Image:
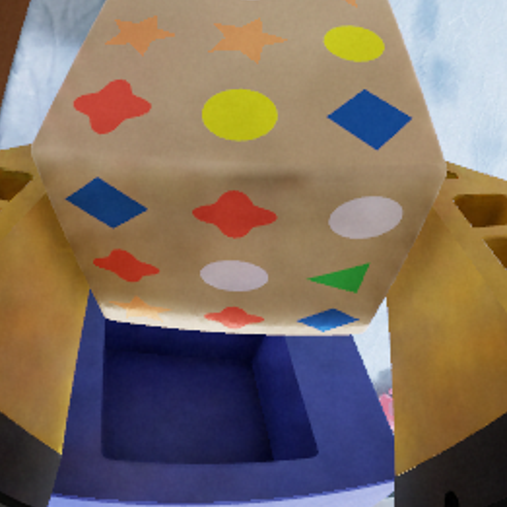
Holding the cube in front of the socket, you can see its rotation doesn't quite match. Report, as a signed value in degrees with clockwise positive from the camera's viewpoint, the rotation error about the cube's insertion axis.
+10 degrees
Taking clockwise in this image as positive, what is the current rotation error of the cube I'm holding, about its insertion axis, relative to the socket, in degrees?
+10°
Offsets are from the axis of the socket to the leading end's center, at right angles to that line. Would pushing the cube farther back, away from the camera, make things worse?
Yes
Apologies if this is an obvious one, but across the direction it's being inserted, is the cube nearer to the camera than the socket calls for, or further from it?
further
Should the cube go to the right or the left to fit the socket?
It should go to the right.
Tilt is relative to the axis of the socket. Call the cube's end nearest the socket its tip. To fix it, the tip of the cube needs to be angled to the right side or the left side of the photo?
It needs to be angled to the left side.
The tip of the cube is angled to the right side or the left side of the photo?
It is angled to the right side.
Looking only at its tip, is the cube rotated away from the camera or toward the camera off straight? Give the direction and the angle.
Away from the camera, 20°
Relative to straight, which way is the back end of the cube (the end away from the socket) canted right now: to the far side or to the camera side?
Camera side
